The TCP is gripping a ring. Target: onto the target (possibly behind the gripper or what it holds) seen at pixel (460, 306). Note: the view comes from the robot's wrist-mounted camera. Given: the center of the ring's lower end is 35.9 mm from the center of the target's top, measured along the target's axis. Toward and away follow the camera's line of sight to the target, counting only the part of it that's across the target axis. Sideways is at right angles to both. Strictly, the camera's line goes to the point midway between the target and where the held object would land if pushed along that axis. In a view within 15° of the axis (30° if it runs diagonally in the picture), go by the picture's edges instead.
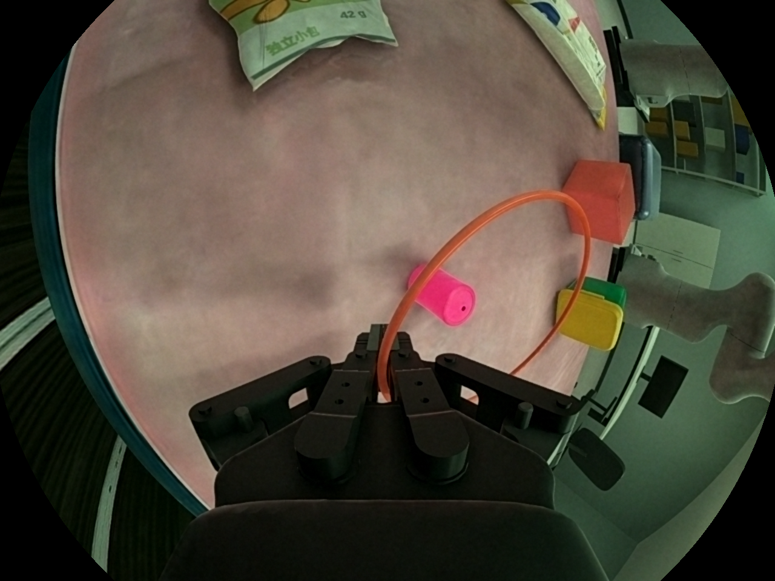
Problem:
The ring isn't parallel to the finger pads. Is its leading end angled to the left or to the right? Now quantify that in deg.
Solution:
Can't tell exactly from this view: somewhere between 34° left and 2° right. I'd look again from closer, or from another side.
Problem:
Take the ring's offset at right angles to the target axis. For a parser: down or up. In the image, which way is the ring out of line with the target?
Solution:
up
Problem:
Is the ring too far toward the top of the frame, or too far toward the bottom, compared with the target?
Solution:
Too far toward the top
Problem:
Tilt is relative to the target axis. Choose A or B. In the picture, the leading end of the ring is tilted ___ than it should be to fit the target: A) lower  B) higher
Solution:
B
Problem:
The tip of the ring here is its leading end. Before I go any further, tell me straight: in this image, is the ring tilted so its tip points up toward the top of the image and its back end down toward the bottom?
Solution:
Yes
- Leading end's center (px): [504, 323]
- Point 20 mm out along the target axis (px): [482, 318]
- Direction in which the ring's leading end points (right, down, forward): [-0.39, -0.55, 0.74]
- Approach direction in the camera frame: [-0.44, -0.31, 0.84]
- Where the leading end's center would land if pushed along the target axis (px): [461, 300]
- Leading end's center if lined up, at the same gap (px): [502, 330]
